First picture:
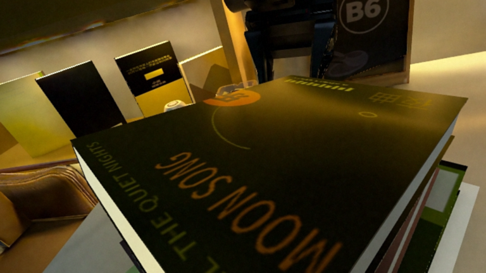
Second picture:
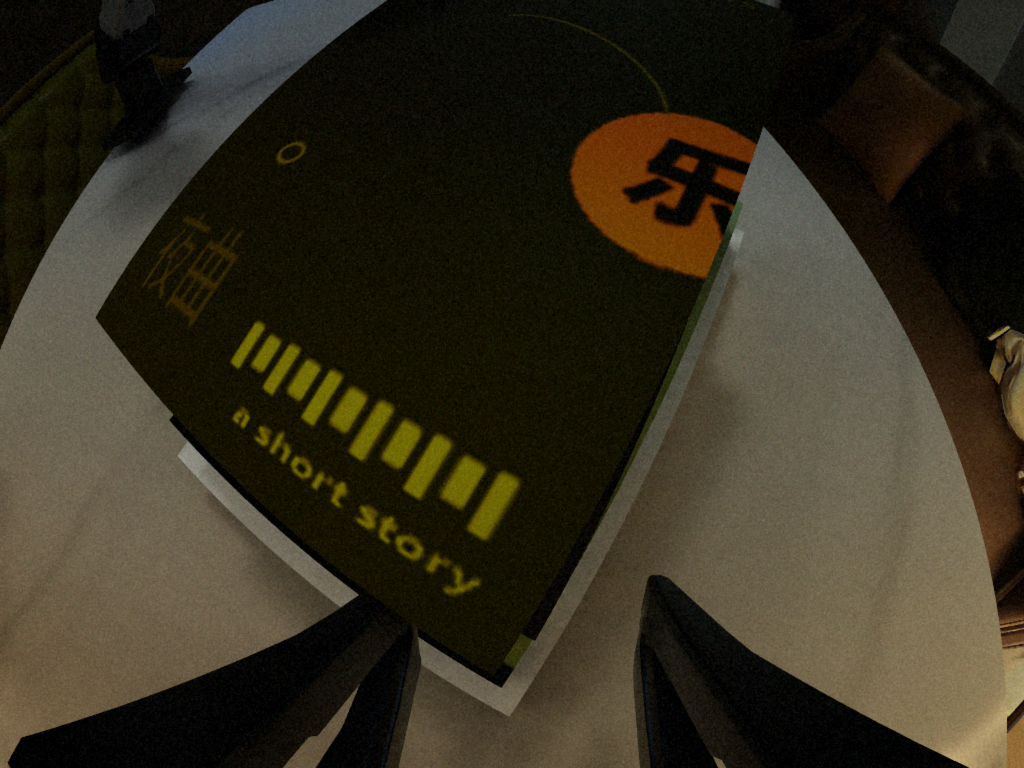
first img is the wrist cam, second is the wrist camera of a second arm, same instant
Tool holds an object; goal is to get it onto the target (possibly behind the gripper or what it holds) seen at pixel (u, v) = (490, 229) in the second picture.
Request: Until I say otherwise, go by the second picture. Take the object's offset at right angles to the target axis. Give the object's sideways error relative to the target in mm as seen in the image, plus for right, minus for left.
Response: -2.1 mm
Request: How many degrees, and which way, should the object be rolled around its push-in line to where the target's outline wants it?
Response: 1.7° counterclockwise.
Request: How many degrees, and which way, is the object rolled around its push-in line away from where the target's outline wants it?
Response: 1.7° clockwise.
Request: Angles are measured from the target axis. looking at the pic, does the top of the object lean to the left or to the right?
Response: left
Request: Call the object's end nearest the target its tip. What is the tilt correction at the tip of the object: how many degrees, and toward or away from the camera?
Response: 8.6° toward the camera
